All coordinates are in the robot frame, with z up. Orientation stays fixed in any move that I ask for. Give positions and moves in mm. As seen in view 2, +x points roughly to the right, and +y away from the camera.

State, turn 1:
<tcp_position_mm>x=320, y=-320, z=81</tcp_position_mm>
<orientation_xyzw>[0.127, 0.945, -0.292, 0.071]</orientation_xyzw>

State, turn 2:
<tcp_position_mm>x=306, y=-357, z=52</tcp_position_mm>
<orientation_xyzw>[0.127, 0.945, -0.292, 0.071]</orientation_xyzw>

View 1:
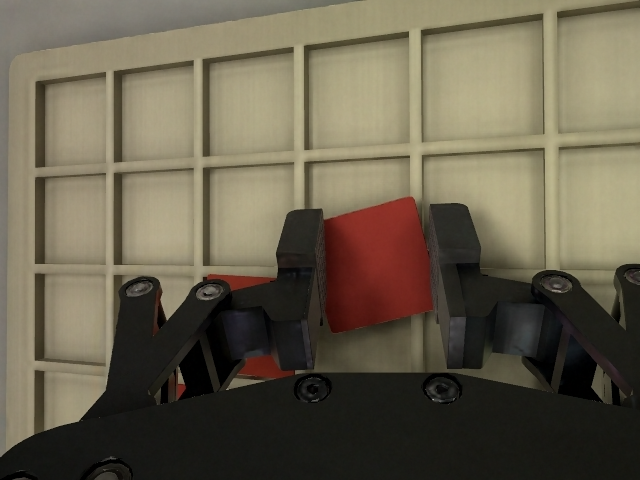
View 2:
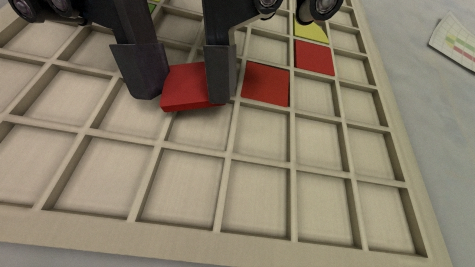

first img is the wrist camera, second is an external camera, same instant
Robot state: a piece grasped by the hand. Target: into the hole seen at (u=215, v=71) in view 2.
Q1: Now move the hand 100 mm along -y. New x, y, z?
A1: x=306, y=-457, z=52
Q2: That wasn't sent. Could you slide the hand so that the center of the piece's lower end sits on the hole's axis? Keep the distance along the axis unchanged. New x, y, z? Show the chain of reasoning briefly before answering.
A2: Now at x=306, y=-357, z=52
Move by x=9, y=15, z=0
x: 306 + 9 = 315
y: -357 + 15 = -342
z: 52 + 0 = 52
So: x=315, y=-342, z=52
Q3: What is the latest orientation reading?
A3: [0.127, 0.945, -0.292, 0.071]
